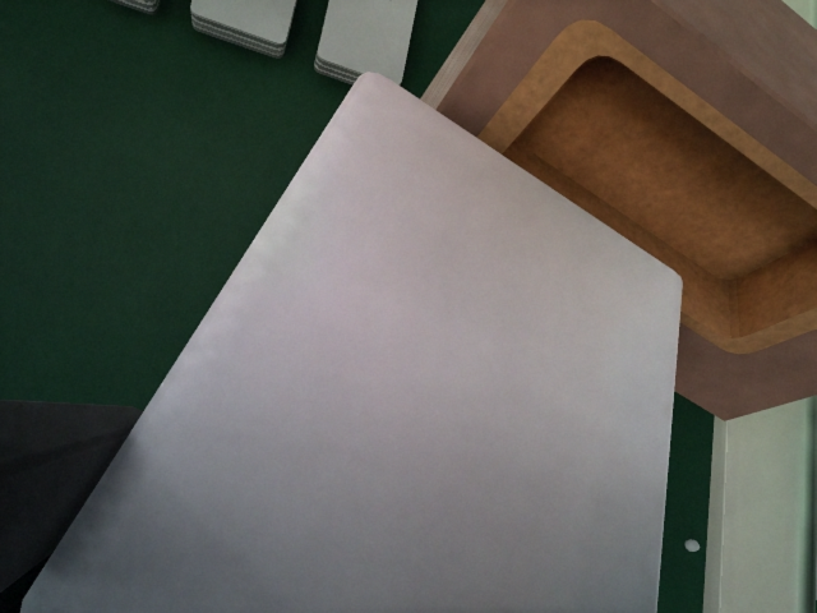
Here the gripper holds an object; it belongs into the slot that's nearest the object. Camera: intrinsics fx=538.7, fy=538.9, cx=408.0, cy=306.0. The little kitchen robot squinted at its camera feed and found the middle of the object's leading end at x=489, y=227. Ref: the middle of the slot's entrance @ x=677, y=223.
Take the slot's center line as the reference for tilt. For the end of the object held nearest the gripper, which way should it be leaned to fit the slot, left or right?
right
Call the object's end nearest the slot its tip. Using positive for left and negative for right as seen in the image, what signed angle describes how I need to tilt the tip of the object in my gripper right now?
2°
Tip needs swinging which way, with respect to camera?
Away from the camera.
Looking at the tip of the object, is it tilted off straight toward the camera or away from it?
Toward
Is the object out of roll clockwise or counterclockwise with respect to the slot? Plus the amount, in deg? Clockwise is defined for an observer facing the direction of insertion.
Clockwise, 1 degree
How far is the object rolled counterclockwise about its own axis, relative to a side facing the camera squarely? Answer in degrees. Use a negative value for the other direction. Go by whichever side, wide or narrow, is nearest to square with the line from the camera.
-21
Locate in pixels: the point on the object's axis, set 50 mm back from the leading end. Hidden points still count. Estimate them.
x=369, y=578
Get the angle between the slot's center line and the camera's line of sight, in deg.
42 degrees
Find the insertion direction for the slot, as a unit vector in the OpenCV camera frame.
[0.30, -0.76, 0.57]
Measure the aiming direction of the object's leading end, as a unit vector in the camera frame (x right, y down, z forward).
[0.32, -0.80, 0.51]
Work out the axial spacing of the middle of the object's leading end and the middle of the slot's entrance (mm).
8.2 mm
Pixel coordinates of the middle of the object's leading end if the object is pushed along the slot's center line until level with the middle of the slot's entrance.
x=500, y=192
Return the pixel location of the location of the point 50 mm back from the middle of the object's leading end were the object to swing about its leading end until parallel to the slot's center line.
x=378, y=577
